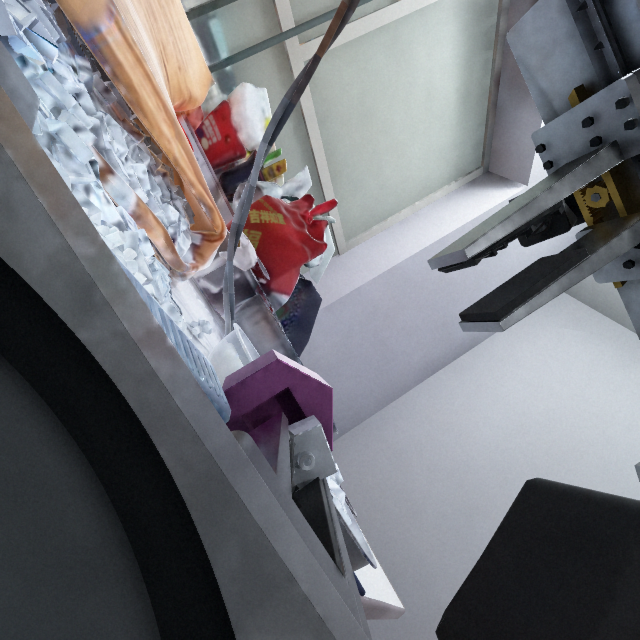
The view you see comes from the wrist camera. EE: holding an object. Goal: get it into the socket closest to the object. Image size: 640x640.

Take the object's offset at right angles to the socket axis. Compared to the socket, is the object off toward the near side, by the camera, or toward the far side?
Toward the far side, 10.0 mm.
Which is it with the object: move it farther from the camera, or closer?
Move it closer to the camera, 10.0 mm.
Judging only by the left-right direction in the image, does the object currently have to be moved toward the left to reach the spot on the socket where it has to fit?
Yes
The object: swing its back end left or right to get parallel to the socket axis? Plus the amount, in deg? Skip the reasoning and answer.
Left, 2 degrees
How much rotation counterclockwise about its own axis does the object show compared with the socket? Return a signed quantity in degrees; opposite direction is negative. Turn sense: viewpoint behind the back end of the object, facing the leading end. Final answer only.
-10
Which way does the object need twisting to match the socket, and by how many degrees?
Counterclockwise, 10°
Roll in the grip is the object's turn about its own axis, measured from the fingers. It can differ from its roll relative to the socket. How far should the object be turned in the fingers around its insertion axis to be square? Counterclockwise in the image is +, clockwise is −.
12°
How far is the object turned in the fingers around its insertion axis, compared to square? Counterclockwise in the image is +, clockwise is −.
-12°
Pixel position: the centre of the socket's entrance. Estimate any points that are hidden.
[278, 423]
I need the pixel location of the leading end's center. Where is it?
[299, 446]
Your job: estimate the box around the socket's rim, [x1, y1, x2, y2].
[240, 386, 314, 460]
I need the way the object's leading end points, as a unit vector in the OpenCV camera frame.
[-0.22, 0.02, 0.98]
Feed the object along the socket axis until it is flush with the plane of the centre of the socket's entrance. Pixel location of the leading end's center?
[298, 443]
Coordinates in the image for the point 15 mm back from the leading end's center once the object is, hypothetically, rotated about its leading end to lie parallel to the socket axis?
[305, 463]
